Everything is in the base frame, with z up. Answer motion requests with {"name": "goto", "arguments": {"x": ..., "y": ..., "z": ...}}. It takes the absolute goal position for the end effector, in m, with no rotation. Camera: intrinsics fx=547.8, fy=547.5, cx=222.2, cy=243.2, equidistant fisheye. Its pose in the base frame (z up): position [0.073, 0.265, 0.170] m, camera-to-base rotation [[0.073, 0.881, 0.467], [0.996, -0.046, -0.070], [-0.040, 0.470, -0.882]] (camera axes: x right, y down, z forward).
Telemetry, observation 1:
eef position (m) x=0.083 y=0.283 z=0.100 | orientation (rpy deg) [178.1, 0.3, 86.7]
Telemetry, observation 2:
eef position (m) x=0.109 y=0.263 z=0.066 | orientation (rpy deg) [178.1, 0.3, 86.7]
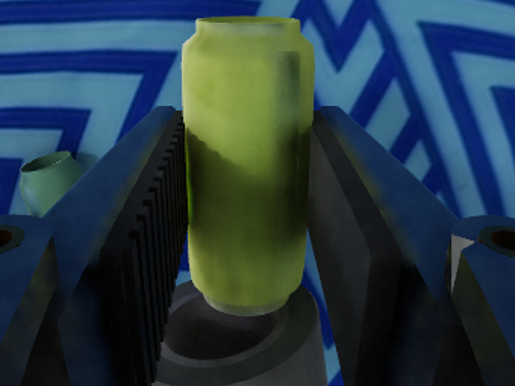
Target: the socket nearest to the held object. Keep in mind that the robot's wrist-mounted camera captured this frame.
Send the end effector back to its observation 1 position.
{"name": "goto", "arguments": {"x": 0.083, "y": 0.283, "z": 0.100}}
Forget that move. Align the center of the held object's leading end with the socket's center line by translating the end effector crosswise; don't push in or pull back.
{"name": "goto", "arguments": {"x": 0.110, "y": 0.257, "z": 0.072}}
